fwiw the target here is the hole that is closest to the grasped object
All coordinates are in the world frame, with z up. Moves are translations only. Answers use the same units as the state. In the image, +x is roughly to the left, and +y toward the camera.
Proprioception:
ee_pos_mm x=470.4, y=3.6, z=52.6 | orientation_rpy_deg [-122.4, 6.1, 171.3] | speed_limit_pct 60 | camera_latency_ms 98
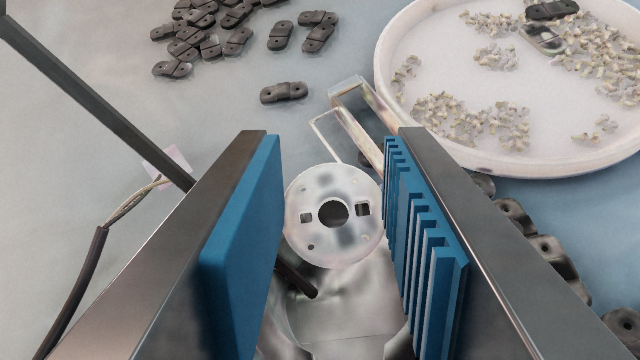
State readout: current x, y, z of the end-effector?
x=470.4, y=3.6, z=52.6

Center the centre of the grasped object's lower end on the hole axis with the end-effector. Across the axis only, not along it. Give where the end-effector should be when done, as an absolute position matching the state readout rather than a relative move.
x=471.9, y=15.8, z=52.6

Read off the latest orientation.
[-122.4, 6.1, 171.3]
